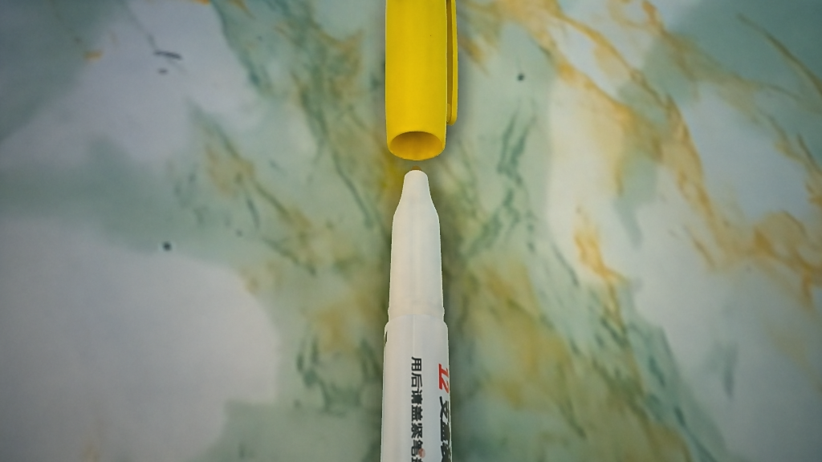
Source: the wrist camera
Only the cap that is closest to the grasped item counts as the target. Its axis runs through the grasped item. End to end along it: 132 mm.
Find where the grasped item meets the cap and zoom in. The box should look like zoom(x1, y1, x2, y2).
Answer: zoom(370, 100, 580, 310)
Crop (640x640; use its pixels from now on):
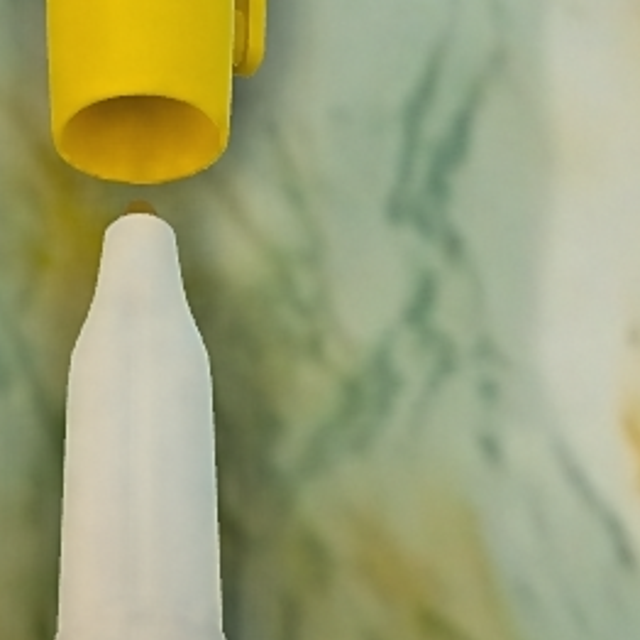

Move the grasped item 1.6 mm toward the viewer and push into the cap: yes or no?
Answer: No. Swing the grasped item's tail end 7° away from the viewer, pivoting on its leading end. Then make that move, and slide it straight in.
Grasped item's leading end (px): [139, 201]
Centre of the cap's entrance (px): [140, 139]
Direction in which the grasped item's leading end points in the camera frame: [0.00, -0.83, 0.55]
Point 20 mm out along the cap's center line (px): [140, 442]
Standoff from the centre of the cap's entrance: 3.3 mm
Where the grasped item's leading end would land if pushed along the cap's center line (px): [139, 153]
